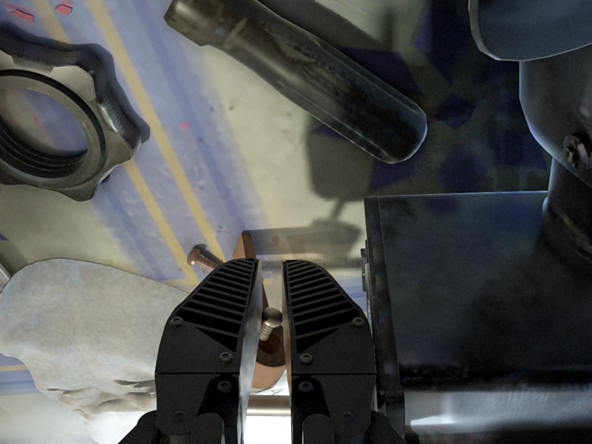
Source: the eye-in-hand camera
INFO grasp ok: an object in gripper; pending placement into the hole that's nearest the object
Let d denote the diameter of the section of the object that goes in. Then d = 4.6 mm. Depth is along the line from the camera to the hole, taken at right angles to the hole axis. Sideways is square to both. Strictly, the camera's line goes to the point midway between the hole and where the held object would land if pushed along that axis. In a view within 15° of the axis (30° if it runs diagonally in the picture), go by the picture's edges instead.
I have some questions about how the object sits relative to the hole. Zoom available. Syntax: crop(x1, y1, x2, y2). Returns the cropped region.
crop(190, 280, 290, 380)
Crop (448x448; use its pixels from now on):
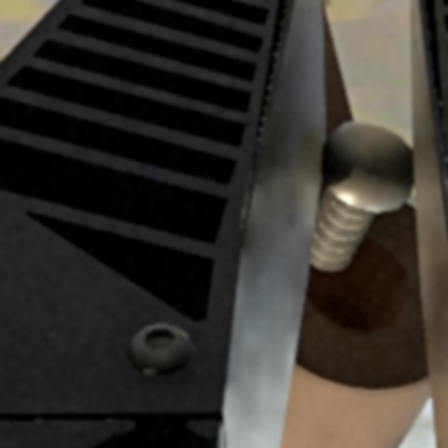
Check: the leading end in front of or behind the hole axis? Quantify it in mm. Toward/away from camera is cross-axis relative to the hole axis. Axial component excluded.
in front, 1.8 mm
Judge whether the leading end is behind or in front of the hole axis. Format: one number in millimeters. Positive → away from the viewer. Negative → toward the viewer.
-1.8
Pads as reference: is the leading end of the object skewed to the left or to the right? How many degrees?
left, 19 deg
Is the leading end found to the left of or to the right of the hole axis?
left
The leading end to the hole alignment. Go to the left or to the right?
right
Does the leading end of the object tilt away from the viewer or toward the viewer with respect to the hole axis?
toward
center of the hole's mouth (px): [355, 281]
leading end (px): [318, 263]
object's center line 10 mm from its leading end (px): [356, 189]
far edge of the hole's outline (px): [377, 241]
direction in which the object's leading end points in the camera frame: [-0.35, 0.72, 0.60]
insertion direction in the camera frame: [-0.33, 0.68, 0.65]
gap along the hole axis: 2.1 mm
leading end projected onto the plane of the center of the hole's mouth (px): [311, 276]
